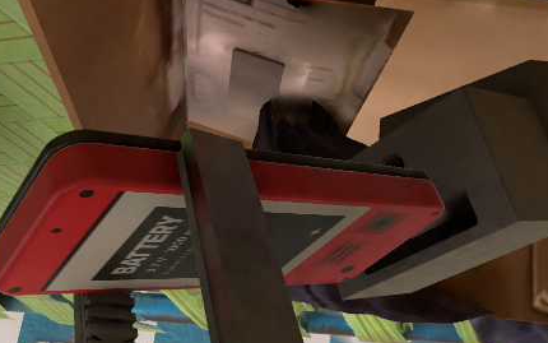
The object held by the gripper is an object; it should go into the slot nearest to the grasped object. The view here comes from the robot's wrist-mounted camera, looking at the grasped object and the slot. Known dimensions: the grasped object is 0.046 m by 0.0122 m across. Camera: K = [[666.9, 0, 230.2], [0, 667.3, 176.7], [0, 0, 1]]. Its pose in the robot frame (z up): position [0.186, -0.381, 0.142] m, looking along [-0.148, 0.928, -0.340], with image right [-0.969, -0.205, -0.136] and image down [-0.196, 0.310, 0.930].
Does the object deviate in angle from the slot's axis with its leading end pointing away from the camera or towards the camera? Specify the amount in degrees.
0 degrees
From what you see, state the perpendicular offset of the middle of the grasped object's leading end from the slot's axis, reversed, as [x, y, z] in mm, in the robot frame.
[2.7, 5.6, 0.1]
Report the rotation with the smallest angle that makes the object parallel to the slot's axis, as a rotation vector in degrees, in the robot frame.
[-1, -2, 0]
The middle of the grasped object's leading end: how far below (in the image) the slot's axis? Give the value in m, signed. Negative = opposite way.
-0.0008
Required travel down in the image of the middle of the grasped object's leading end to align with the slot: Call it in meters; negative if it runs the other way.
0.0008
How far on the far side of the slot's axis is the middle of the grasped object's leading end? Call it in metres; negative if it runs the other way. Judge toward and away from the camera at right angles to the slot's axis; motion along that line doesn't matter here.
-0.0061
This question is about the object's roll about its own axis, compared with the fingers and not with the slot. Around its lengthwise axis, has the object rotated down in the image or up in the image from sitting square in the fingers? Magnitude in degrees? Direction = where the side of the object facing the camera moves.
Down, 3 degrees
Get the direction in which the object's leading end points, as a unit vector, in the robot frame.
[-0.87, 0.43, -0.25]
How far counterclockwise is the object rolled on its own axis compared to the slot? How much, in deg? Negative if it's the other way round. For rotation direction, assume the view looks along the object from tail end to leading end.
8
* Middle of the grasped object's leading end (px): (388, 230)
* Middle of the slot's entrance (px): (411, 233)
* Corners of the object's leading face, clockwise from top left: (337, 246), (429, 175), (449, 212), (352, 280)
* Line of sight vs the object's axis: 39 degrees
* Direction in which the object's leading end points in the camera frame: [0.79, 0.07, 0.61]
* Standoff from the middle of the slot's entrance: 0.0187 m
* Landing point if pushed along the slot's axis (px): (427, 230)
